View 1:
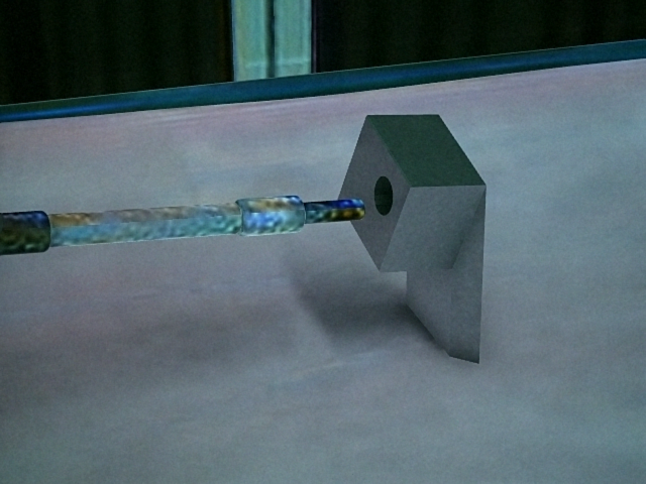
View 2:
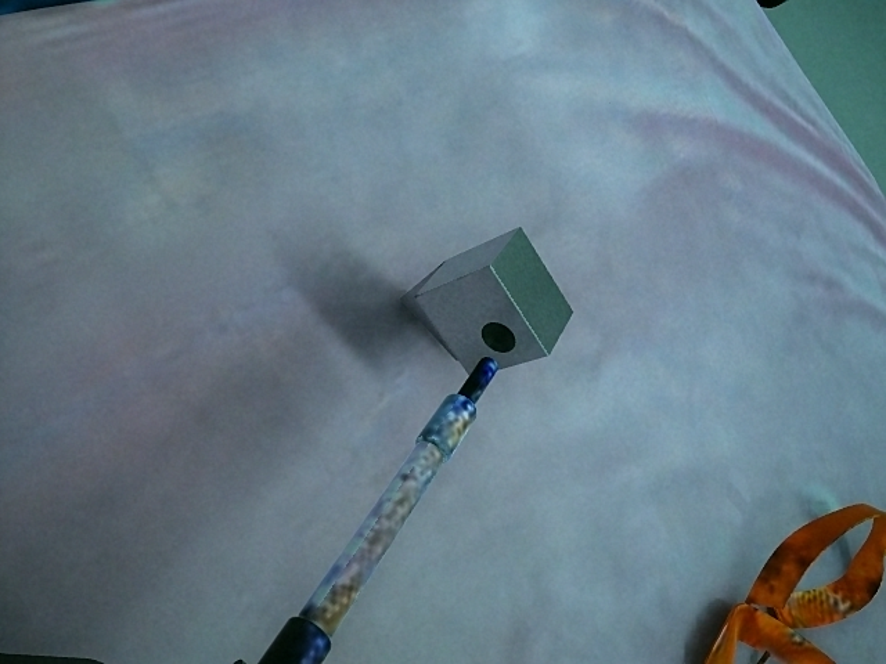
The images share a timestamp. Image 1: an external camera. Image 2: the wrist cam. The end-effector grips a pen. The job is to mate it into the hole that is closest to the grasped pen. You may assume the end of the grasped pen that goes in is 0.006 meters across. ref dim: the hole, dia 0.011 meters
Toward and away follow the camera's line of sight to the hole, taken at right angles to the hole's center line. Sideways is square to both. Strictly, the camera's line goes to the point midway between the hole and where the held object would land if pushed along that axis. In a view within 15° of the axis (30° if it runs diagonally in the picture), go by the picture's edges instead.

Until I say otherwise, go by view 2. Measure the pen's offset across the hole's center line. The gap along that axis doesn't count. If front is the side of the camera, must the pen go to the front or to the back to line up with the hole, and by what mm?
To the front, 3 mm.
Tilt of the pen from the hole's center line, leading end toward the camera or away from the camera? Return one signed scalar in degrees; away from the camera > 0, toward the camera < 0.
-2
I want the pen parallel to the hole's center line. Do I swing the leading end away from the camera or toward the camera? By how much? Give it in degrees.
away, 2 deg
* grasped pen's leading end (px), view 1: [361, 209]
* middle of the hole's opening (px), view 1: [383, 195]
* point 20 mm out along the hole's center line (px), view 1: [319, 197]
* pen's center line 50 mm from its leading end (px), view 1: [193, 221]
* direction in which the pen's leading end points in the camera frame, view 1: [0.90, -0.07, 0.43]
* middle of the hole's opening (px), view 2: [498, 337]
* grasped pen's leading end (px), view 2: [490, 363]
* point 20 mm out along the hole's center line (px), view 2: [471, 378]
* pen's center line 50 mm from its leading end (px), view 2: [407, 488]
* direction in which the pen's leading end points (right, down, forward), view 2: [0.45, -0.58, 0.68]
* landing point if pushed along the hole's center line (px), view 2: [500, 348]
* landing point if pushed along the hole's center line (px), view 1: [386, 208]
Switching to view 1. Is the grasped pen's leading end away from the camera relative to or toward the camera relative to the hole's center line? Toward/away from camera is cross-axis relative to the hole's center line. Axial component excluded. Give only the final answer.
toward
